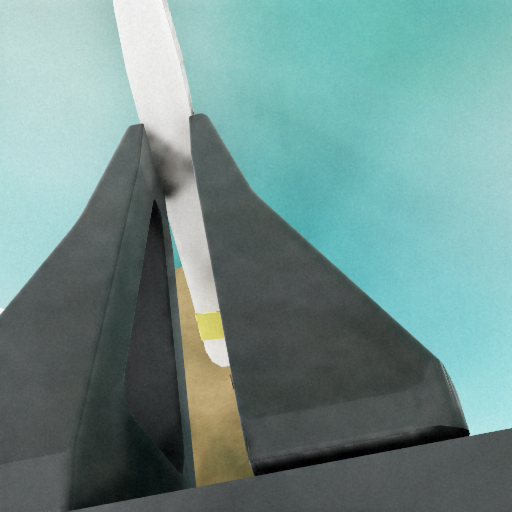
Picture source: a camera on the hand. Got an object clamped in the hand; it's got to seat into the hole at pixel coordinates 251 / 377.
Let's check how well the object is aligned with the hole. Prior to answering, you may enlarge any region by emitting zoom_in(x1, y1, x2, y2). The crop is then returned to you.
zoom_in(120, 290, 280, 450)
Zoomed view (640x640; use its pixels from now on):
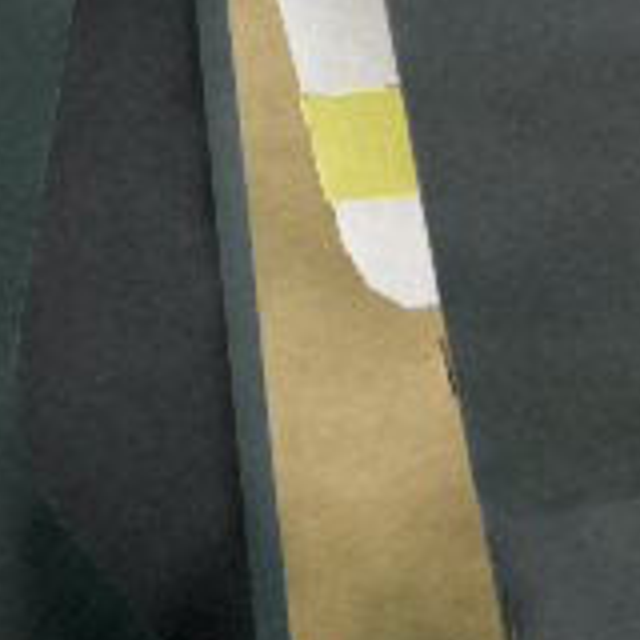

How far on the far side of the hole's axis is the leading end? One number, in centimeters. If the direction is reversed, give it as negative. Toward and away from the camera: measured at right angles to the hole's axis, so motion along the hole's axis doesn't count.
0.53

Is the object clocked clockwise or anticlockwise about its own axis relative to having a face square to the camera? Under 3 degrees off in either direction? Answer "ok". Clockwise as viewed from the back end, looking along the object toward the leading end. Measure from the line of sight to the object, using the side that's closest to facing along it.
Clockwise

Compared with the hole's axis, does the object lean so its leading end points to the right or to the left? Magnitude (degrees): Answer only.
1 degree left

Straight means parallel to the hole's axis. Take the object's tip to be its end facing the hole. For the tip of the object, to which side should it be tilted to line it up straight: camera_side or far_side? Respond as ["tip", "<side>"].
["tip", "far_side"]

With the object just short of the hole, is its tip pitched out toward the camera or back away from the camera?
Out toward the camera

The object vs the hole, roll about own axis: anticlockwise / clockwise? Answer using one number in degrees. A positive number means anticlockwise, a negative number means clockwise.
-6

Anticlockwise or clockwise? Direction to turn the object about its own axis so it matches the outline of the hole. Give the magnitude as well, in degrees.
6 degrees anticlockwise
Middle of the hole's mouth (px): (526, 351)
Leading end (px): (424, 293)
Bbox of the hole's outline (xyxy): [437, 305, 618, 398]
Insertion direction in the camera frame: [0.15, 0.75, 0.65]
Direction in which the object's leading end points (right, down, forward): [0.14, 0.79, 0.60]
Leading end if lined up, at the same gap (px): (522, 333)
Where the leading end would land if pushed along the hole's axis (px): (429, 310)
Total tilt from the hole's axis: 4 degrees
